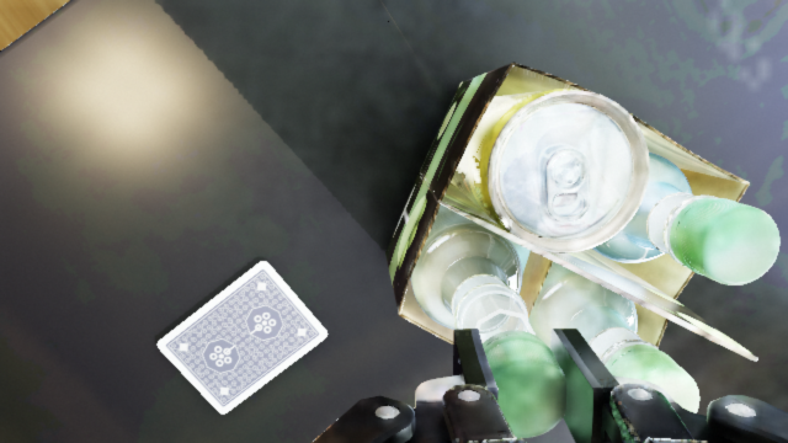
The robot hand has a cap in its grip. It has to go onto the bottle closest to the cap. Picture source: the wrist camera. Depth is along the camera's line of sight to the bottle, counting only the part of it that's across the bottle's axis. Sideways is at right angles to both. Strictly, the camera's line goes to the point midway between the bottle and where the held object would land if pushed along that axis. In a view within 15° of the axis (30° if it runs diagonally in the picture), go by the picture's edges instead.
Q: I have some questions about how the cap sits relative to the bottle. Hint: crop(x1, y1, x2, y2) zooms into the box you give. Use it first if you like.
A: crop(420, 283, 580, 443)
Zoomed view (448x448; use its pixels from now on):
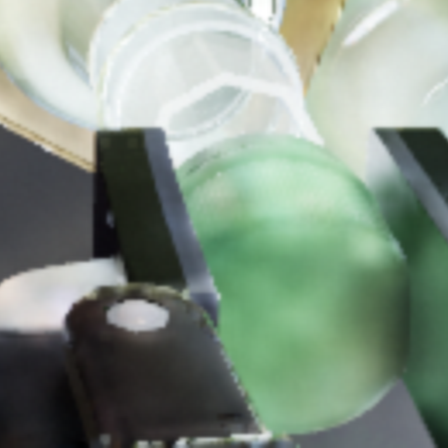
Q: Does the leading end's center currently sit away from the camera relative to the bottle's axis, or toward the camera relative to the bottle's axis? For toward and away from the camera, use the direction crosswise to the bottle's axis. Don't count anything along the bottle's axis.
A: away
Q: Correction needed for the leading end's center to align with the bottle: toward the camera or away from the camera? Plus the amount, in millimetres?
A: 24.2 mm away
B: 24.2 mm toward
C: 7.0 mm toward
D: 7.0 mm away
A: C
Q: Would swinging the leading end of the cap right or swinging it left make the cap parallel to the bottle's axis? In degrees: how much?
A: left, 4 degrees
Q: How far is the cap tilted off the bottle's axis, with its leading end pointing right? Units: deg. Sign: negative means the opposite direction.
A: 4
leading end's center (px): (260, 235)
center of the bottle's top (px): (233, 158)
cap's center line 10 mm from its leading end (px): (278, 282)
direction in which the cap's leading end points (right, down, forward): [0.03, -0.23, 0.97]
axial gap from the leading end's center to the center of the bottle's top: 5.3 mm
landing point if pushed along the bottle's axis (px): (248, 214)
